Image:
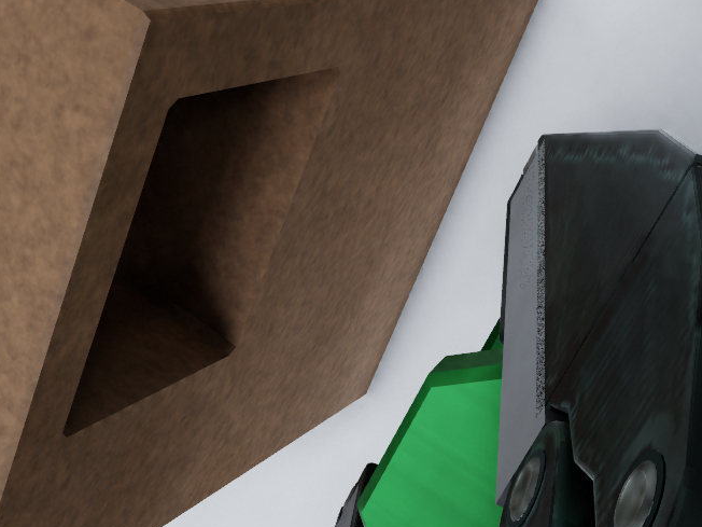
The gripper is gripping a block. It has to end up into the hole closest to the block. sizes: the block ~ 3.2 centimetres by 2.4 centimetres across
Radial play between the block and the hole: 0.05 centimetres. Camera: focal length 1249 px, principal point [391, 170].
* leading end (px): [450, 378]
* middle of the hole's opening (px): [207, 245]
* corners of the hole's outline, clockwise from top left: [171, 99], [343, 65], [233, 353], [59, 441]
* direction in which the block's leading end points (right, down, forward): [-0.81, -0.53, 0.24]
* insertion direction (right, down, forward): [-0.80, -0.48, 0.35]
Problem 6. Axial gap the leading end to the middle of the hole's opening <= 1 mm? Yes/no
no
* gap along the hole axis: 24.5 mm
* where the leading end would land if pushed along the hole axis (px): [227, 230]
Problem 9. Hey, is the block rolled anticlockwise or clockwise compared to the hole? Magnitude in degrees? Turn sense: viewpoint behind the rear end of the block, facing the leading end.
anticlockwise, 4 degrees
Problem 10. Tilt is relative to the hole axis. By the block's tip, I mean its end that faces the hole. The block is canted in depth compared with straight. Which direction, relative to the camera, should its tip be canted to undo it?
Away from the camera
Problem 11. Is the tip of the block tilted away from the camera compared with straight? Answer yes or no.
no
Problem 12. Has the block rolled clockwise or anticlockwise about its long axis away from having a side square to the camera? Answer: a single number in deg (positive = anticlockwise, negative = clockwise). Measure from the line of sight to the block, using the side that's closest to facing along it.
34
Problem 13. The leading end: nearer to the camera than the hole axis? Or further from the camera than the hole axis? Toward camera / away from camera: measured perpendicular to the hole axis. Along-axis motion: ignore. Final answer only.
further
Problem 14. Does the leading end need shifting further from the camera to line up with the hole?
no
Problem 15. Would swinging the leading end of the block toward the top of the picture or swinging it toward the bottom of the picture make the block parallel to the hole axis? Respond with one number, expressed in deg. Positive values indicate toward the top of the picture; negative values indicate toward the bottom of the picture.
-1
